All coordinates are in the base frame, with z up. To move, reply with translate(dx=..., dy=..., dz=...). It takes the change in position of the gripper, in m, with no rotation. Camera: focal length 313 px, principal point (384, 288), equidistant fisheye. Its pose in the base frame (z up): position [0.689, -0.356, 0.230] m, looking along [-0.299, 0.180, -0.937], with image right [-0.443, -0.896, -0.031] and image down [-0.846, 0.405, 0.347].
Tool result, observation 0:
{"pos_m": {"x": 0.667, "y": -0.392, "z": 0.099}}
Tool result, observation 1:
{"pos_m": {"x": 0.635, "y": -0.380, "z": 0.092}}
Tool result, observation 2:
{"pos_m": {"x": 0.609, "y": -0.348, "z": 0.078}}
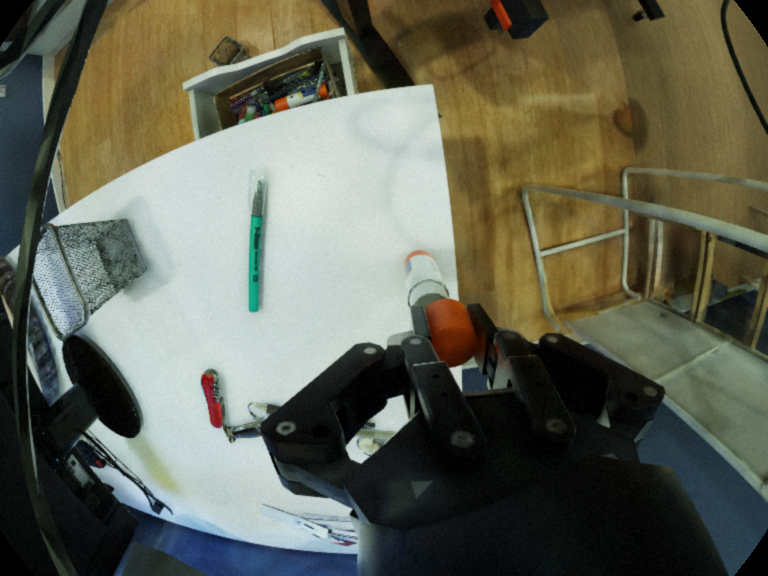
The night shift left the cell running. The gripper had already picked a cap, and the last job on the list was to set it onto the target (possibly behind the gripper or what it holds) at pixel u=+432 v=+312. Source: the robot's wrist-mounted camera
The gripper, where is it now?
{"x": 0.609, "y": -0.348, "z": 0.078}
